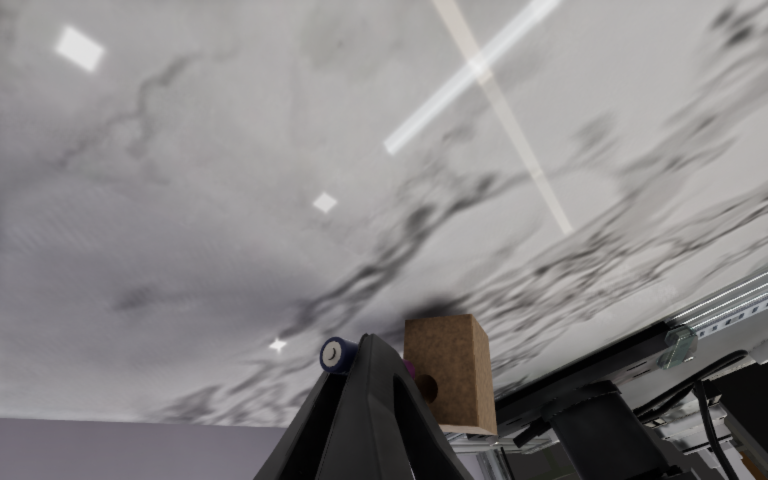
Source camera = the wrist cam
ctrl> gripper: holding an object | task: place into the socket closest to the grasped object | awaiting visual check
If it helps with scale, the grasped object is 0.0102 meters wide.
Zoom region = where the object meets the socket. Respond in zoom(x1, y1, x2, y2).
zoom(350, 330, 450, 430)
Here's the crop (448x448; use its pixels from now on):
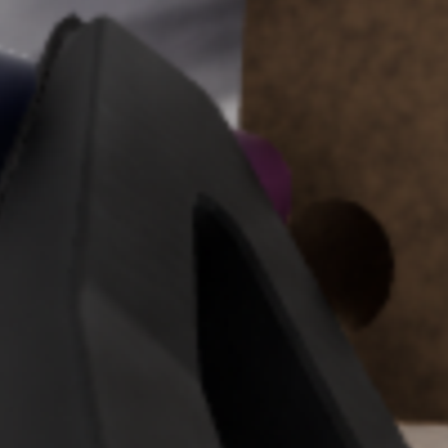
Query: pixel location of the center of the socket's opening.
(332, 266)
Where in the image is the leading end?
(245, 196)
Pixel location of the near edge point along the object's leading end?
(292, 222)
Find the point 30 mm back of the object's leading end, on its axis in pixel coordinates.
(38, 139)
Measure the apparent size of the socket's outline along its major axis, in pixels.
140 px
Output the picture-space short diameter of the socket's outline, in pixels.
120 px
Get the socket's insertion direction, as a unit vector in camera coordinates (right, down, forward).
[0.46, 0.53, 0.71]
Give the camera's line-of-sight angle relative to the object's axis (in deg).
31°
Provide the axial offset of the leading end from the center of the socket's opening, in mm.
3 mm
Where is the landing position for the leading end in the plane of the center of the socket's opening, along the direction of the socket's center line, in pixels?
(257, 203)
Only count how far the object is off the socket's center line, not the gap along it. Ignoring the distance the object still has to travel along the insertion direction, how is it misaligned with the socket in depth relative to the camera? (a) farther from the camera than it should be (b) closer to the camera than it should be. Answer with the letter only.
a
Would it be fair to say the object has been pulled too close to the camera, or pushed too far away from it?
pushed
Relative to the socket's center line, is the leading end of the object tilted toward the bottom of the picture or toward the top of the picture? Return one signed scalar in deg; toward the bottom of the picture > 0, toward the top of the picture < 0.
-7
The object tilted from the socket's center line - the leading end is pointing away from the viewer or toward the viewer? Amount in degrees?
toward, 3°
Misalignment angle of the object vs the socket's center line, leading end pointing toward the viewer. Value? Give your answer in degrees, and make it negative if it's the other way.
+3
